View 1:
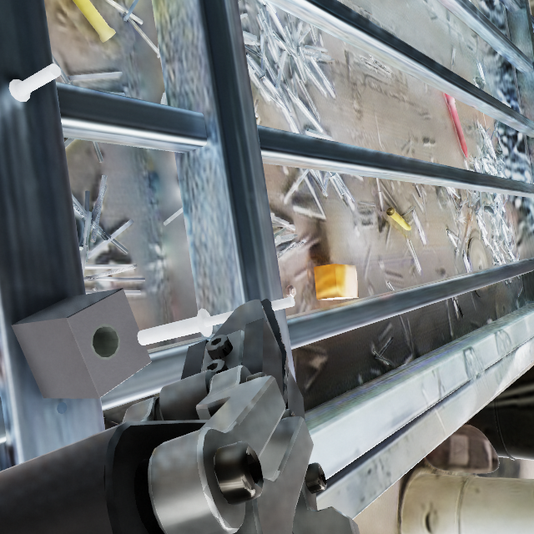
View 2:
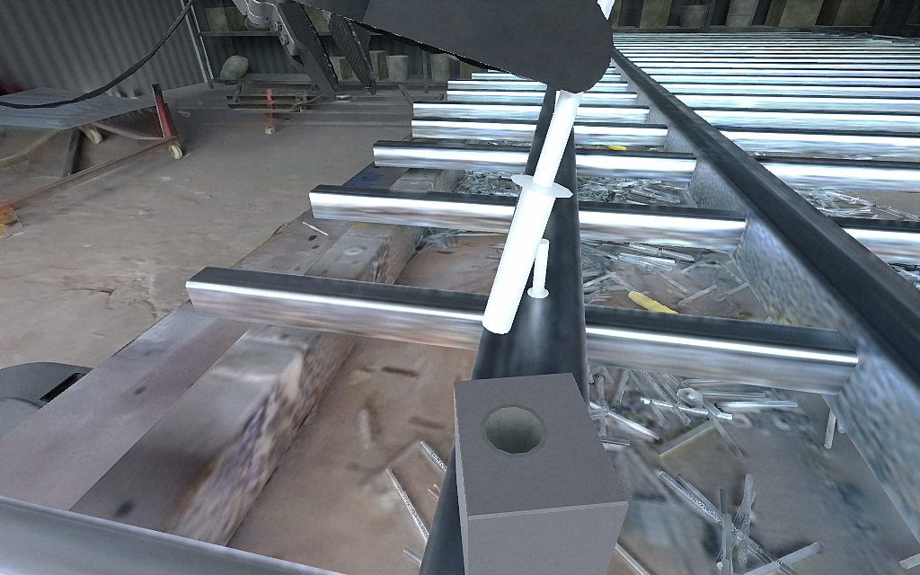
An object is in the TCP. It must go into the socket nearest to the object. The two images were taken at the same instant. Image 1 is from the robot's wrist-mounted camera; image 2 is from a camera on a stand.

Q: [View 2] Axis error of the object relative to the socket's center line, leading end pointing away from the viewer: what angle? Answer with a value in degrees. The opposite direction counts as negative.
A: -5

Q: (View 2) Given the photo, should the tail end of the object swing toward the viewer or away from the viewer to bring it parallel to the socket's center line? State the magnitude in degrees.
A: Toward, 5 deg

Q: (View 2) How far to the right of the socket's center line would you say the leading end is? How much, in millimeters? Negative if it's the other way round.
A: -4.1

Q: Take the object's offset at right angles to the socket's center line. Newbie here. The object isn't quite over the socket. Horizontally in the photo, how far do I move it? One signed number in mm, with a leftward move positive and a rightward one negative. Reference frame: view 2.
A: -4.1 mm

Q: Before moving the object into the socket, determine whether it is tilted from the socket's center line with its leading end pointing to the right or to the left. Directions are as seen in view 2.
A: Left

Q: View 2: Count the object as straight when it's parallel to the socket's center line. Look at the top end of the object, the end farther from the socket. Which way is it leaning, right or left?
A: Right

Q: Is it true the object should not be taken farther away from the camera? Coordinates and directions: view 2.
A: Yes

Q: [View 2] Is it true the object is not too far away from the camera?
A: No
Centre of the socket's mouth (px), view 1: (105, 341)
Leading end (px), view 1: (142, 337)
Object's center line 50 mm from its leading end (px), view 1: (280, 303)
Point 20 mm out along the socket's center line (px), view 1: (143, 338)
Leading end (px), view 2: (496, 325)
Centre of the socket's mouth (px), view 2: (513, 429)
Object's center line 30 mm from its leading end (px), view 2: (555, 143)
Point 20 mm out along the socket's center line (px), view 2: (519, 349)
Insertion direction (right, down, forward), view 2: [0.02, 0.84, 0.54]
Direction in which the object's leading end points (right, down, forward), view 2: [-0.22, 0.85, 0.48]
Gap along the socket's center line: 24.2 mm
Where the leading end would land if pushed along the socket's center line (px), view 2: (492, 423)
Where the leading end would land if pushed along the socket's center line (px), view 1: (95, 342)
